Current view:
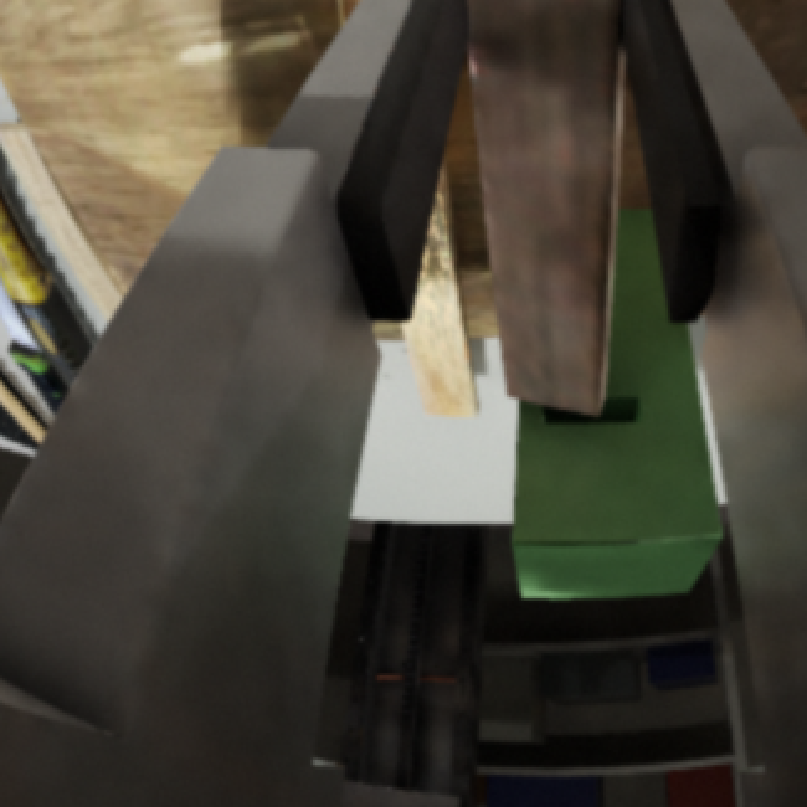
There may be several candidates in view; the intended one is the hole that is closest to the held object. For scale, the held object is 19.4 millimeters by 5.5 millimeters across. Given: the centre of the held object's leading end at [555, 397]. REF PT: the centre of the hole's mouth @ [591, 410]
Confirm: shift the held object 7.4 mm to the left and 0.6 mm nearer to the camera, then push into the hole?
Not yet. That move goes the wrong way. Twist the held object 15° anticlockwise, as seen from its rear end. Move the held object 7.4 mm to the right and 0.6 mm nearer to the camera. Then push it straight in.
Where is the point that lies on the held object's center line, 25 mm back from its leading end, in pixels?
[553, 326]
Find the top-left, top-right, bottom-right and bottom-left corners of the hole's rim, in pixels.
[542, 398], [639, 396], [642, 421], [542, 423]
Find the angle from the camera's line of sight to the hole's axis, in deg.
30°
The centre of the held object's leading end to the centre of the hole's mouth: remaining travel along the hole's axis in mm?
4.2 mm
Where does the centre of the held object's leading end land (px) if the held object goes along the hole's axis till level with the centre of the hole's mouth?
[555, 407]
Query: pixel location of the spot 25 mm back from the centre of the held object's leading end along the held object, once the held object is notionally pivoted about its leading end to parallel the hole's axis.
[555, 325]
